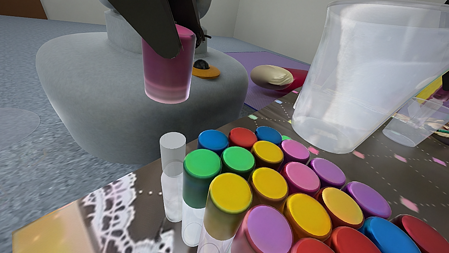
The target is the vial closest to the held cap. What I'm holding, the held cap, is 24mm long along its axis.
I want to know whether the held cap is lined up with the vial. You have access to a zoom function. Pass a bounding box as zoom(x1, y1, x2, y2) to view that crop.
zoom(90, 30, 230, 170)
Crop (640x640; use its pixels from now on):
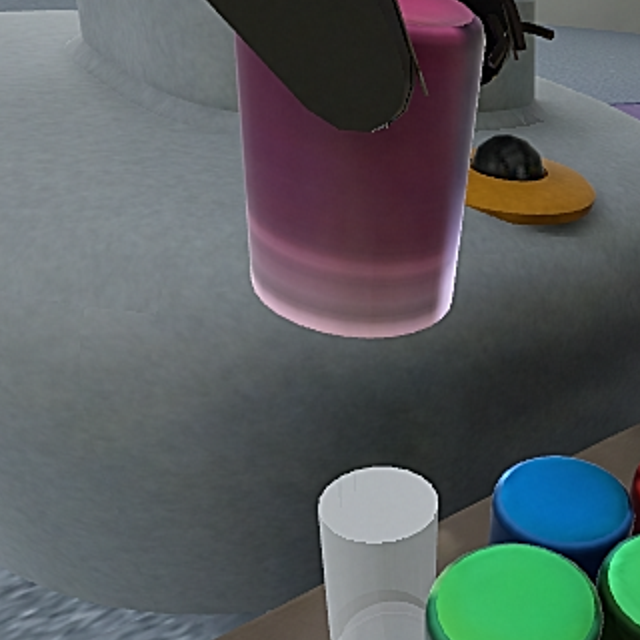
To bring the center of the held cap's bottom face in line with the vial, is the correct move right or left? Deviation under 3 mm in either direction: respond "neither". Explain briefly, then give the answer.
Leading end at [356, 284], vial at [380, 502]
Gap along the axis ≈ 25.4 mm
Pushed straight on, it lands at [365, 498]
Its miss has a component of 14.1 px left
Scale that way ≈ 9.58 px/mm
Offset = 14.1 / 9.58 = 1.5 mm
So: neither
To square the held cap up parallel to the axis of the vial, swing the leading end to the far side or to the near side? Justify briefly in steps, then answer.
If it were straight, the held cap would be seen about 65° from end-on
It's seen about 59° from end-on
Its tail end leans 65 - 59 = 6° to the near side, so its leading end points to the far side
So: Near side
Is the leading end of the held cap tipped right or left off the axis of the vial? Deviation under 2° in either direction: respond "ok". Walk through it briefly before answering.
Leading end at [356, 284]
10 mm back along its center line: [360, 176]
If it were straight, that would be at [351, 171]
The difference has a component of 8.6 px right
At about 13.09 px/mm, that's 8.6 / 13.09 = 0.7 mm
Its tail end leans asin(0.7 / 10) = 4° that way, so its leading end points left
So: Left
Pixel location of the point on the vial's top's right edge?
[438, 499]
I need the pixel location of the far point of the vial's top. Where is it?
[378, 466]
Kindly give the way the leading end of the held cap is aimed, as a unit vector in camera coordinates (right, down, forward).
[-0.26, 0.73, 0.63]
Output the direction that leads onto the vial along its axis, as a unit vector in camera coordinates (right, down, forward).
[-0.17, 0.80, 0.58]
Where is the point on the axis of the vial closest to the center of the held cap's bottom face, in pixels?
[373, 289]
